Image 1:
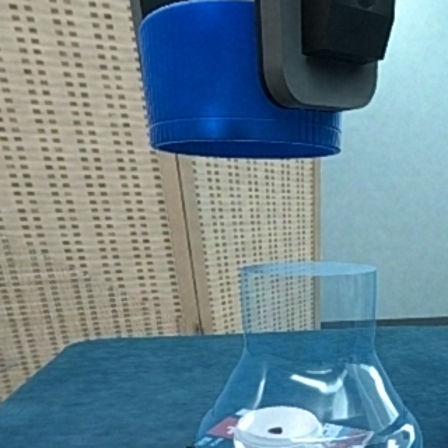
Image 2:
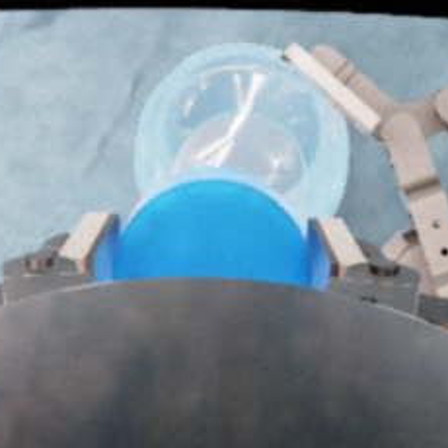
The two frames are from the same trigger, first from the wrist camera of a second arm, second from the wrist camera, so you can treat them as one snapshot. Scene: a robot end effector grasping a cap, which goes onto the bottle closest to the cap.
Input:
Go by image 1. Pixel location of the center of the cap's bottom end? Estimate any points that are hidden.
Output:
[248, 151]
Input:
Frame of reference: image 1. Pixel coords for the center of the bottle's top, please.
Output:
[308, 267]
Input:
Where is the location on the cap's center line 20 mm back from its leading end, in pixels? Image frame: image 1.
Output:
[243, 36]
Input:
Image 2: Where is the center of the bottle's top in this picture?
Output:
[239, 185]
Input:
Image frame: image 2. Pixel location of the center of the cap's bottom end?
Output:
[213, 258]
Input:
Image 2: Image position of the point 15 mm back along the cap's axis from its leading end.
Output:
[212, 274]
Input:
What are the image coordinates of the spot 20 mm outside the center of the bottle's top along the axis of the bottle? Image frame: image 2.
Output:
[239, 198]
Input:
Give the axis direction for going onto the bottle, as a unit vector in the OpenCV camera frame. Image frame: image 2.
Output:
[0.09, -0.25, 0.96]
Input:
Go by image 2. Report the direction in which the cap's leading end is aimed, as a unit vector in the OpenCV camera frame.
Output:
[0.07, -0.25, 0.97]
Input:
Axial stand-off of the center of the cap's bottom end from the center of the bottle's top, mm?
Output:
25 mm
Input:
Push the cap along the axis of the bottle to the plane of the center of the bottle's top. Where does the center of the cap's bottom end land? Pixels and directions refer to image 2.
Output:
[216, 234]
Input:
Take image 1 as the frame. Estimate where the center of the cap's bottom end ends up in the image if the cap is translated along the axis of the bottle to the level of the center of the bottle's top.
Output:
[254, 269]
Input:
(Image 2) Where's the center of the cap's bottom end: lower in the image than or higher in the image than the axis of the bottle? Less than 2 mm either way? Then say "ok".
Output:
lower
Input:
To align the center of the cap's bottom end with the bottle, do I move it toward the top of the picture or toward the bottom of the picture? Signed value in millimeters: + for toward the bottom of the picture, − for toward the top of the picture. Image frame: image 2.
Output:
-13
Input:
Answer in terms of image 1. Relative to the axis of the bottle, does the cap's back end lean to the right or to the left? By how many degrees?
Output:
right, 1 degree
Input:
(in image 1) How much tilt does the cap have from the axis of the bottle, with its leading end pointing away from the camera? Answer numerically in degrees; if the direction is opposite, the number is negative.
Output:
1
